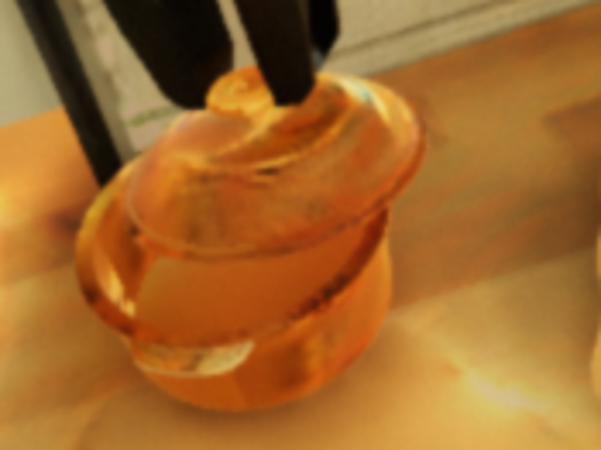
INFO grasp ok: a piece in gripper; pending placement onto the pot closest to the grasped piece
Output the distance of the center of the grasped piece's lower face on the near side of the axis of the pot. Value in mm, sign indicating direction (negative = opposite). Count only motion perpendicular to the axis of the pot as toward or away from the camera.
-0.3
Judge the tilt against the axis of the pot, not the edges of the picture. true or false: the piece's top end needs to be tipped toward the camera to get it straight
true
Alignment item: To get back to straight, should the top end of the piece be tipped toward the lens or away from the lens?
The top end should be tipped 9° toward the lens.
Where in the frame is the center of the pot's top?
(227, 216)
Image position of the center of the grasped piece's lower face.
(270, 162)
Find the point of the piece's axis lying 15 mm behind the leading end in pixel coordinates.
(254, 115)
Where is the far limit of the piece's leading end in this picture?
(243, 95)
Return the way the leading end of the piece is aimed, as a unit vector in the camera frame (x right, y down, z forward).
[0.30, 0.81, 0.51]
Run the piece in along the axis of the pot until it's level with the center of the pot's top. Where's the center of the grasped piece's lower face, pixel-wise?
(281, 197)
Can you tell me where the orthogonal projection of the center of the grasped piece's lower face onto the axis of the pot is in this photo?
(214, 181)
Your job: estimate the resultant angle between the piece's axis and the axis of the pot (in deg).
9
